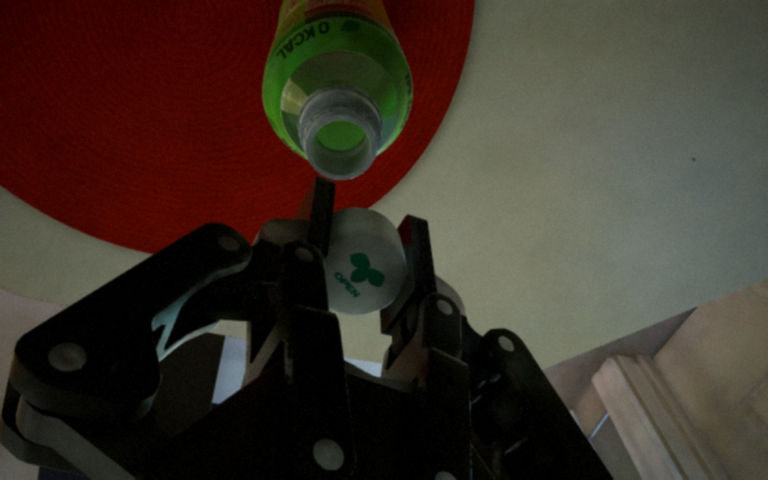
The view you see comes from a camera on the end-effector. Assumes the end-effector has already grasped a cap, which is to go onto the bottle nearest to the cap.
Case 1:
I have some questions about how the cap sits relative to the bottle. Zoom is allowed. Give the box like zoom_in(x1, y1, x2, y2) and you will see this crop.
zoom_in(180, 90, 500, 410)
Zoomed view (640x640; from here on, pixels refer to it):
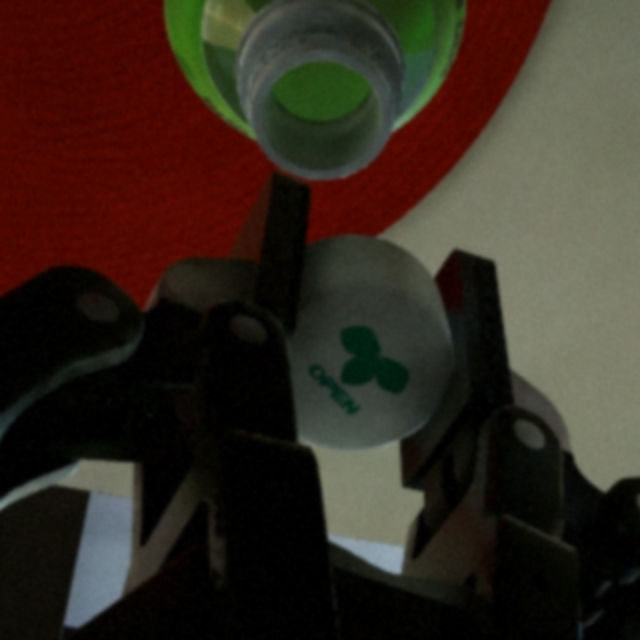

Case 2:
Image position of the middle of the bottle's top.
(322, 116)

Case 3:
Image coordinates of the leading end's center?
(349, 315)

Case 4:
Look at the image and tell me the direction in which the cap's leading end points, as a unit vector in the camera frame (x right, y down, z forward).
[-0.10, -0.48, 0.87]

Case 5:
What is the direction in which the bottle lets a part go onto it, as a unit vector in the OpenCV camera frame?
[-0.09, -0.53, 0.85]

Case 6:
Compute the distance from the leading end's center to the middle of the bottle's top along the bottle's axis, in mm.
37 mm

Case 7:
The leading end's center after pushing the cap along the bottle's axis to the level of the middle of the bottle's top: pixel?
(340, 207)

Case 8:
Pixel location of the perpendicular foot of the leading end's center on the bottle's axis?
(328, 215)

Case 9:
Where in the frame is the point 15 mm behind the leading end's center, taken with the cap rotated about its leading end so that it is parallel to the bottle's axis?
(353, 369)

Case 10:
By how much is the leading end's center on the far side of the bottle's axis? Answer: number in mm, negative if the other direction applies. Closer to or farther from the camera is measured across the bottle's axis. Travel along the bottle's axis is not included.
18

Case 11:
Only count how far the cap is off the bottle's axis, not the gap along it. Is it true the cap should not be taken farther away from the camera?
Yes

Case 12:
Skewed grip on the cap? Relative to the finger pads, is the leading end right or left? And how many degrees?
0°

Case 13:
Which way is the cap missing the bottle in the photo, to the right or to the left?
It's missing it to the right.

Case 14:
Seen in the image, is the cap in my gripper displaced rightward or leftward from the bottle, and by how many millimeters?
Rightward, 2 mm

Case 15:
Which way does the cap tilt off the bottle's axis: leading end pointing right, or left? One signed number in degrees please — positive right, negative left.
-1

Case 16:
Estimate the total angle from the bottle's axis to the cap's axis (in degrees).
3°
